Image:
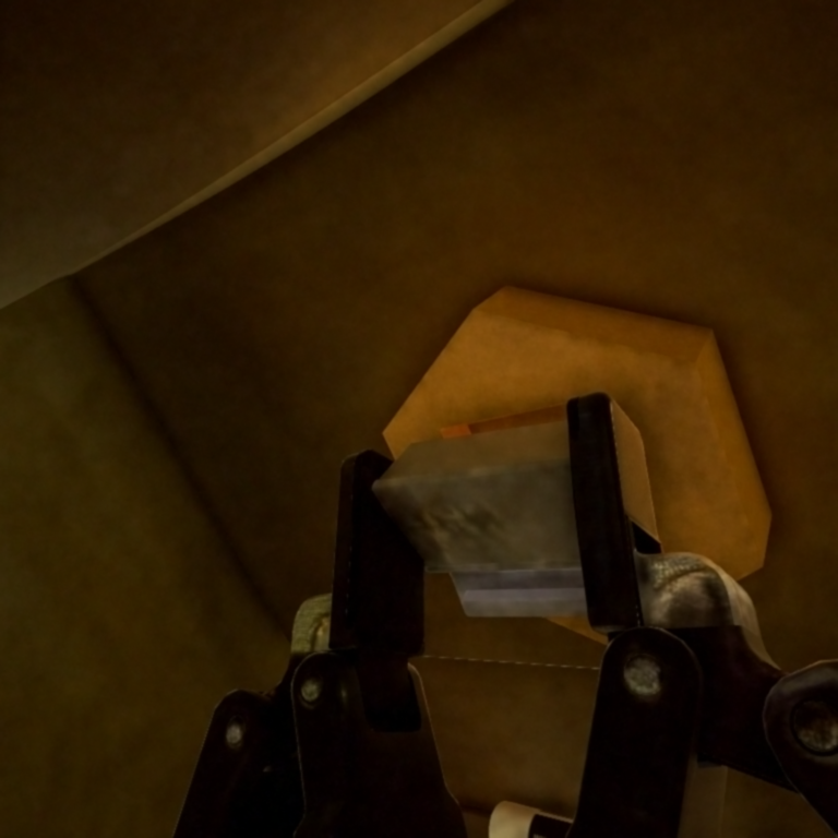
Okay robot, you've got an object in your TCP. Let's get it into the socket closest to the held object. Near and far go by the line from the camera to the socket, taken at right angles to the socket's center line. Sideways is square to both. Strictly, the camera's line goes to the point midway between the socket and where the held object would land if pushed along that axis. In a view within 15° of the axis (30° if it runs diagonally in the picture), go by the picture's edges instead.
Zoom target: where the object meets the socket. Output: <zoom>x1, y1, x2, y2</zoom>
<zoom>310, 240, 770, 700</zoom>
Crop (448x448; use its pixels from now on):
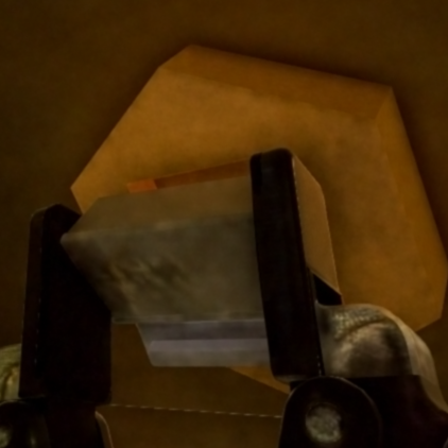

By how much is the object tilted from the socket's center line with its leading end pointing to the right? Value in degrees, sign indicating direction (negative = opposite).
-6

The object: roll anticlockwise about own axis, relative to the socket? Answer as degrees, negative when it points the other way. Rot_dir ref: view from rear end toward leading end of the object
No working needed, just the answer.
-6

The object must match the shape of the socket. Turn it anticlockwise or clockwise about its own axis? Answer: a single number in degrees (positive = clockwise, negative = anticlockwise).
-6

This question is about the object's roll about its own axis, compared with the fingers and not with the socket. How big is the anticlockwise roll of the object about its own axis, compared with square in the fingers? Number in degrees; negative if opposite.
-6

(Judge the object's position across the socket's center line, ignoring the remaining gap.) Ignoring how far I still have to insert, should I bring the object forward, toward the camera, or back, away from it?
I should bring it back.

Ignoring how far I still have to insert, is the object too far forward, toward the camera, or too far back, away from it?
It's too far forward.

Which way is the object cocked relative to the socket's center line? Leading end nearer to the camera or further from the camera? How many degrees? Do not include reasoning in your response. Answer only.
5° further

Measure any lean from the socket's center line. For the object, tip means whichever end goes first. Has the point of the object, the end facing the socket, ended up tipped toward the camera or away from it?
Away from it

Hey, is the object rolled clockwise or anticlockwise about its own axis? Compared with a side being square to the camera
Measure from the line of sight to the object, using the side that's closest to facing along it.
anticlockwise

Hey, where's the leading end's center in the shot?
[211, 268]

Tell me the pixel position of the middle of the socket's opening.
[231, 245]

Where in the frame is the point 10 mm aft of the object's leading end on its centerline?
[199, 294]

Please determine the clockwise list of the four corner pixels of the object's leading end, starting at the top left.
[96, 196], [287, 168], [333, 344], [152, 346]

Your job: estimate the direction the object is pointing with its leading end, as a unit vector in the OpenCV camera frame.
[0.39, -0.43, 0.82]

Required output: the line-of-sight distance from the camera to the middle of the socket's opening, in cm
15.8 cm

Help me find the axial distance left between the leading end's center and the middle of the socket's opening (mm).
16.8

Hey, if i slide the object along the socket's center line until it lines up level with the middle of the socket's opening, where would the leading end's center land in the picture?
[238, 229]

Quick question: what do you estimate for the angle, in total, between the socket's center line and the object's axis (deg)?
8
